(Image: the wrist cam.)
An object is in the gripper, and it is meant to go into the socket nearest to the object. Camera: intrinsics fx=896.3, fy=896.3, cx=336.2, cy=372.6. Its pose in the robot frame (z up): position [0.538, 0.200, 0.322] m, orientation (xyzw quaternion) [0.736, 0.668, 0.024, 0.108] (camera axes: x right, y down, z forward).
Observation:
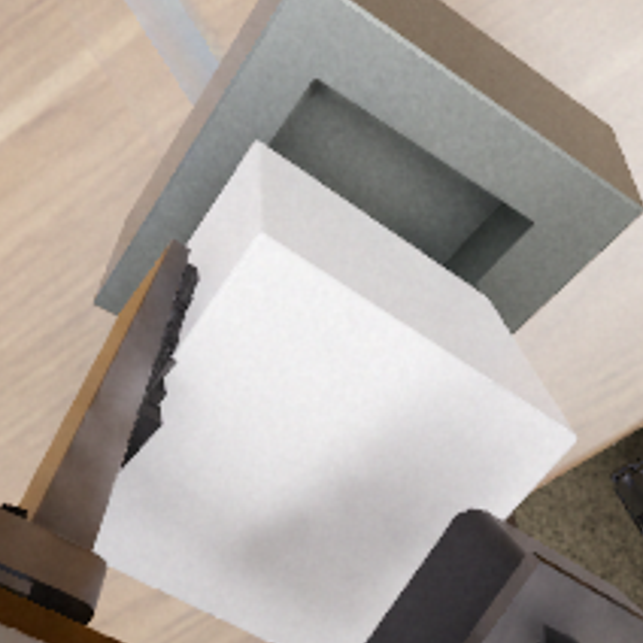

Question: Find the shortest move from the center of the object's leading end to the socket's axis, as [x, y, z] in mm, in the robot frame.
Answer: [-1.0, 12.6, 0.6]

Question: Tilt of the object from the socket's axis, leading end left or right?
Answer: left

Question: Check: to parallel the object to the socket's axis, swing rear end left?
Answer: yes

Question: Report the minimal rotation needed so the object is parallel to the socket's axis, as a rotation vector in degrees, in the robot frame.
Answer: [8, 14, -5]

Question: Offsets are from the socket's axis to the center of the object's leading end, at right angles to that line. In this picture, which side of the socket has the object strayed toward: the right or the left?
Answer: It has strayed toward the left.

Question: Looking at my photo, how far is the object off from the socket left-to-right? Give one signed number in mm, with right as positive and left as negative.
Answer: -12.1 mm

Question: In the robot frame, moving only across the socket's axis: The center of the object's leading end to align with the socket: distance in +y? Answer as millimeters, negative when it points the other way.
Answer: 12.6

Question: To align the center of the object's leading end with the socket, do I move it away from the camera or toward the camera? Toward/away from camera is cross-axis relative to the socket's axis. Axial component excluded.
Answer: toward

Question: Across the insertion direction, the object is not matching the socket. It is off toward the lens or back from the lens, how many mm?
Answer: Back from the lens, 3.9 mm.

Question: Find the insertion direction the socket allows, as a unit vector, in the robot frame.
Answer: [-0.51, 0.00, -0.86]

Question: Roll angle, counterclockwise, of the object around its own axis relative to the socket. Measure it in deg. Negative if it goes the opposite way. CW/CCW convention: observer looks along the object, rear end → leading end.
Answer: -2

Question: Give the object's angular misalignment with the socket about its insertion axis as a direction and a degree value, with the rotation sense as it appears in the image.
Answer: clockwise 2 deg

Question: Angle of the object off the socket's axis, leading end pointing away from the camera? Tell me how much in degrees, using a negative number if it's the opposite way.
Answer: 16

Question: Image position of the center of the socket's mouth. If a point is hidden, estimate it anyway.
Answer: (352, 248)

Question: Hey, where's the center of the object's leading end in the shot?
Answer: (296, 334)

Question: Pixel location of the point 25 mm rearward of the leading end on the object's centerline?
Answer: (301, 382)

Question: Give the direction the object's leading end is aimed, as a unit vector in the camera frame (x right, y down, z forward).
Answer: [-0.09, -0.44, 0.89]

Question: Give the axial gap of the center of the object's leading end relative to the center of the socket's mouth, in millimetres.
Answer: 31.6

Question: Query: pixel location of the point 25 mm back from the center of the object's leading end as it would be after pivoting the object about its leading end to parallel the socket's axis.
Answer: (287, 408)

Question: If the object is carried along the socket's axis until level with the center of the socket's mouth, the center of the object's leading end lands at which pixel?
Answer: (304, 257)
